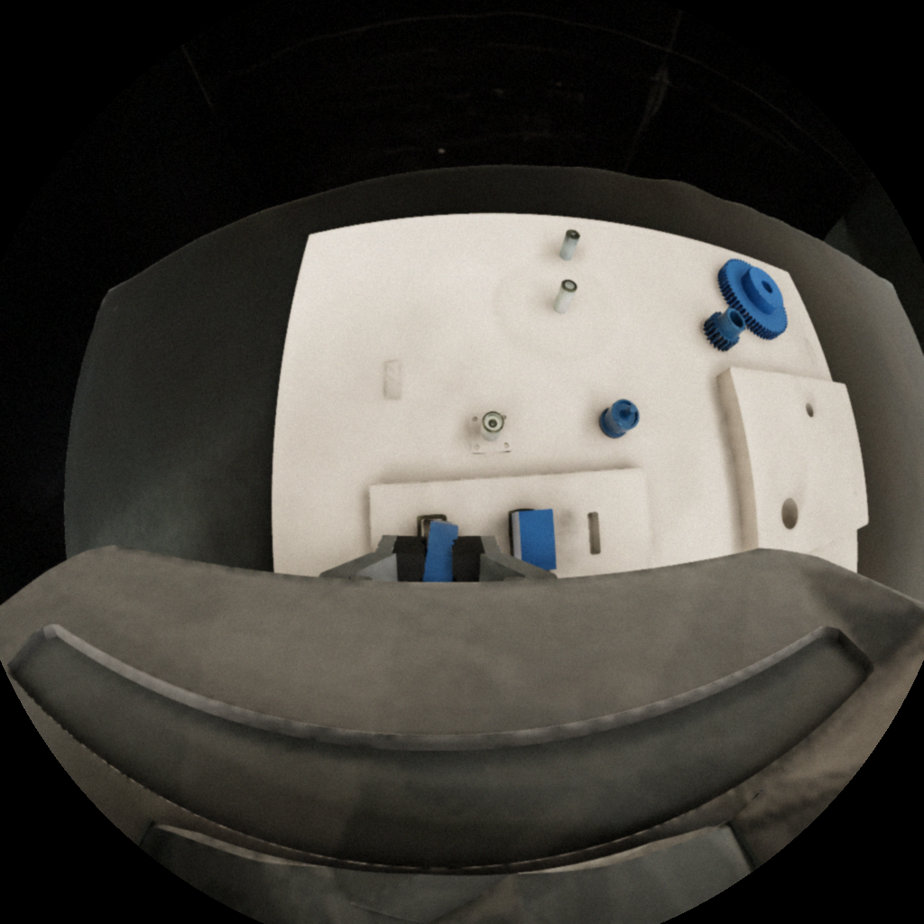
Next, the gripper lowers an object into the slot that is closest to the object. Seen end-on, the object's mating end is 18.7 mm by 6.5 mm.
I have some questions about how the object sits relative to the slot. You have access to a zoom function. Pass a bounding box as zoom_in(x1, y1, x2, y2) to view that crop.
zoom_in(390, 500, 490, 600)
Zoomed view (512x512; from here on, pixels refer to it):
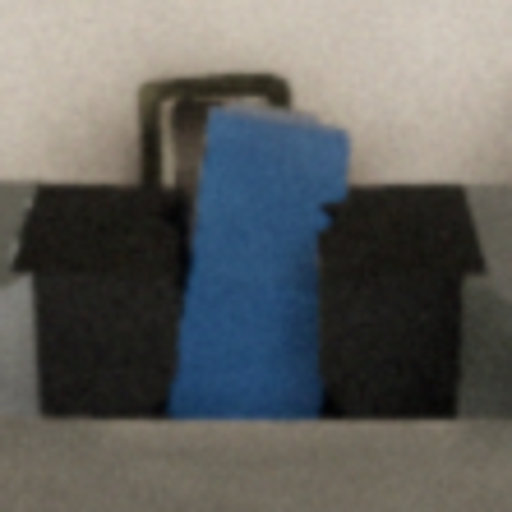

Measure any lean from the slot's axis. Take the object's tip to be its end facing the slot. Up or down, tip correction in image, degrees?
Down 14°

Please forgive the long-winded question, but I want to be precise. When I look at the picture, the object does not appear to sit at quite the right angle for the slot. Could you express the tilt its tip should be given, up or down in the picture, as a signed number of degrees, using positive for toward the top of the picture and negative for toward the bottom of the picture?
-14°

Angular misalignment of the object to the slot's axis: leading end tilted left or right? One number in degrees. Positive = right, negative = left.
-4

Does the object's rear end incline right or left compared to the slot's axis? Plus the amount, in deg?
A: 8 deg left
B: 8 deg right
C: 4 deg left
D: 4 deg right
D

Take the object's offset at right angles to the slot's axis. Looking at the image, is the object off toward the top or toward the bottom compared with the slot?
It's off toward the top of the image.

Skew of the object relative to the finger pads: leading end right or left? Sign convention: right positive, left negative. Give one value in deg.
0

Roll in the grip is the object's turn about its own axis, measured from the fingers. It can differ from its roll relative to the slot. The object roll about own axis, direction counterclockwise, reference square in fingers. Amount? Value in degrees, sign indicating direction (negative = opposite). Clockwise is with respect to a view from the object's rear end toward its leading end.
-9

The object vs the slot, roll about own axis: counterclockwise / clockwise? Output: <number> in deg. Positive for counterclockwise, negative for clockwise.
-13

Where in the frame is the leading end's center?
(253, 227)

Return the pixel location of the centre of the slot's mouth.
(220, 232)

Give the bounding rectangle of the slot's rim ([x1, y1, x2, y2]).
[156, 94, 285, 367]

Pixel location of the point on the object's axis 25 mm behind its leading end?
(252, 351)

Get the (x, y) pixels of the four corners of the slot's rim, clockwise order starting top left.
(156, 100), (270, 94), (285, 363), (171, 367)

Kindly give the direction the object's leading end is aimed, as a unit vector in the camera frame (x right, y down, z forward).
[-0.06, -0.07, 1.00]

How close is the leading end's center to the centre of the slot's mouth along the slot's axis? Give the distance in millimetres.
Unclear when looking along the axis: probably 0 to 14 mm. A side view would help.

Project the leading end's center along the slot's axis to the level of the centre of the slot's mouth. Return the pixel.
(257, 224)

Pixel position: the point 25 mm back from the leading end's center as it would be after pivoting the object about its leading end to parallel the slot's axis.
(223, 251)

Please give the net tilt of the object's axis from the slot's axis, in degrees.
15 deg
